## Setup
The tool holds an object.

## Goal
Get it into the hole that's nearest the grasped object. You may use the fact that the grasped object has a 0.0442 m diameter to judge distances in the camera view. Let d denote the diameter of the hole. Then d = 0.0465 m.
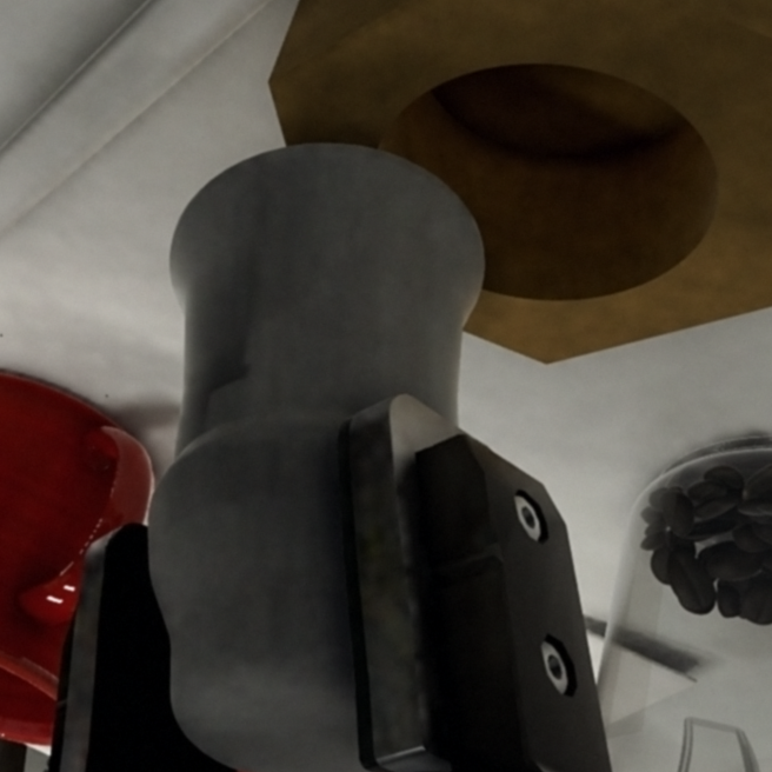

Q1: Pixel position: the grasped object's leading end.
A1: [324, 264]
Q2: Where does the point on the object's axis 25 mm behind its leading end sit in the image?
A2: [318, 399]
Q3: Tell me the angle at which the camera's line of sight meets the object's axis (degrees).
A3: 44°
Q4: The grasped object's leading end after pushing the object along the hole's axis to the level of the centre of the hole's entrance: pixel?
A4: [347, 190]
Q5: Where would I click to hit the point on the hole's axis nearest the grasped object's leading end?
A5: [522, 274]
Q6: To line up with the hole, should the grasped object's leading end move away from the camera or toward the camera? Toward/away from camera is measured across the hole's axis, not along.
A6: toward
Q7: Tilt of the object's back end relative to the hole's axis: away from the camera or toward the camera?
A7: toward
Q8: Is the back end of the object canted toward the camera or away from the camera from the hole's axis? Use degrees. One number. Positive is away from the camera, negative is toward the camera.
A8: -8
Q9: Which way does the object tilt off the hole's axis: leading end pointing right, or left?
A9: left
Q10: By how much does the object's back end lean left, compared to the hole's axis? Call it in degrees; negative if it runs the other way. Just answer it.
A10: -11
